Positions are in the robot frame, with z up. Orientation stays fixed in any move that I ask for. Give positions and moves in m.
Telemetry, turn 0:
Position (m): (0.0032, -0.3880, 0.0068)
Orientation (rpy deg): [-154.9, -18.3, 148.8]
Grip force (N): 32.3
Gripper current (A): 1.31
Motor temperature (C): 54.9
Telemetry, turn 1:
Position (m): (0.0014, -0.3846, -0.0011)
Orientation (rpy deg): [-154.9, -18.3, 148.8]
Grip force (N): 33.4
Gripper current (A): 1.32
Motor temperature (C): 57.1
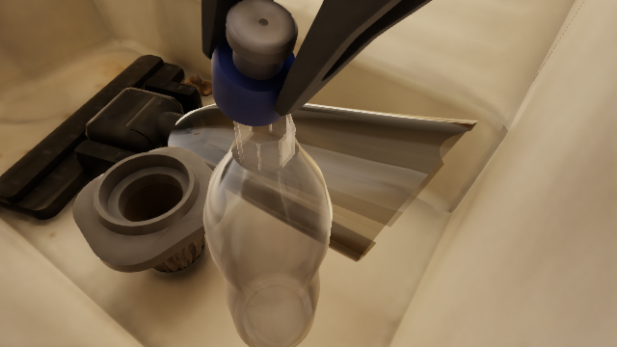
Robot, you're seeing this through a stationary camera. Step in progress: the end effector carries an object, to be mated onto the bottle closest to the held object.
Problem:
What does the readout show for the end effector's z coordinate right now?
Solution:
-0.0011 m

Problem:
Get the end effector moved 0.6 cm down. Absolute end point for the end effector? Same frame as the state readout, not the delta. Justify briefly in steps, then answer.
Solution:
Now at (0.0014, -0.3846, -0.0011)
Move by (0.0000, 0.0000, -0.0060)
x: 0.0014 + 0.0000 = 0.0014
y: -0.3846 + 0.0000 = -0.3846
z: -0.0011 - 0.0060 = -0.0071
So: (0.0014, -0.3846, -0.0071)

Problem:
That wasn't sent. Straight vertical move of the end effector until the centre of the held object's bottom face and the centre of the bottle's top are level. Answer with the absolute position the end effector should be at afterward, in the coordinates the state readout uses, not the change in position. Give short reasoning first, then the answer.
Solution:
Now at (0.0014, -0.3846, -0.0011)
Move by (0.0000, 0.0000, -0.0079)
x: 0.0014 + 0.0000 = 0.0014
y: -0.3846 + 0.0000 = -0.3846
z: -0.0011 - 0.0079 = -0.0090
So: (0.0014, -0.3846, -0.0090)
